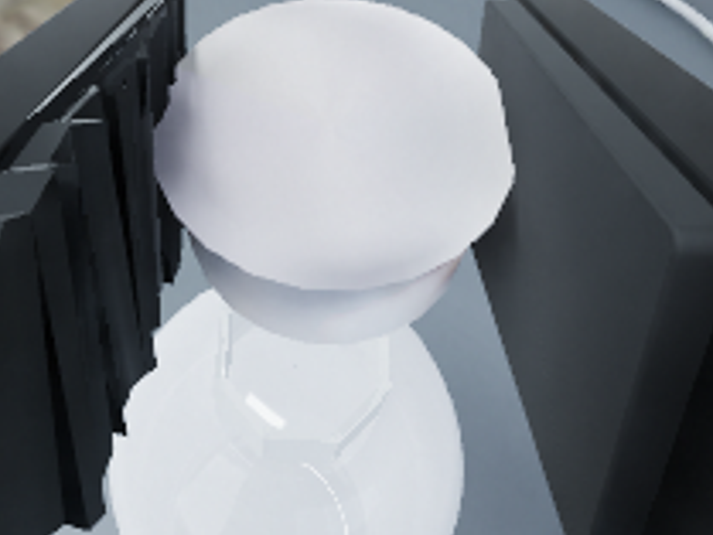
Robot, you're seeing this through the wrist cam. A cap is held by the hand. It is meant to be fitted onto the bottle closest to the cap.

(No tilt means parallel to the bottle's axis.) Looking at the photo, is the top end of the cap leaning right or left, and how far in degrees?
Left, 3.3°
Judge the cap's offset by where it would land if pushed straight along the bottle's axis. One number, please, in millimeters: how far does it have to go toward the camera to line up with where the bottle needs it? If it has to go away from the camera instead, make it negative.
+5.5 mm
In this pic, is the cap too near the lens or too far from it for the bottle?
Too far
